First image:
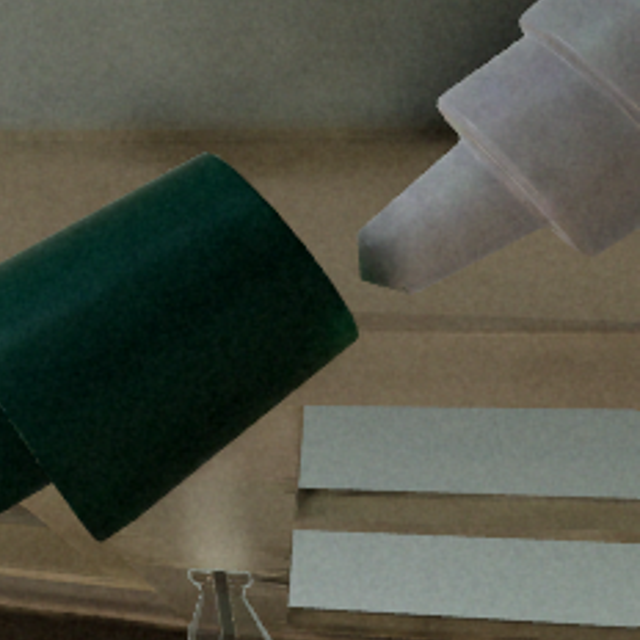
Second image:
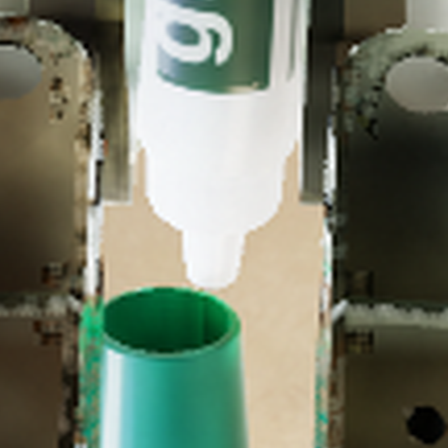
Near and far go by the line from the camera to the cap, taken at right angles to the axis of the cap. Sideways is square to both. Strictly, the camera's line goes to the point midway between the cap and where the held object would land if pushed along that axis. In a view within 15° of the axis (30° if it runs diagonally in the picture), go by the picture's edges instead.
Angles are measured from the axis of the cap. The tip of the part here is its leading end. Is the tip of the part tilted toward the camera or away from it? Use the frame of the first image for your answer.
away
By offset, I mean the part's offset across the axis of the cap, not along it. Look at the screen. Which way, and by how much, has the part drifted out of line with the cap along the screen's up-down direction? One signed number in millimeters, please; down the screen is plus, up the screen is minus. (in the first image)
+4.7 mm
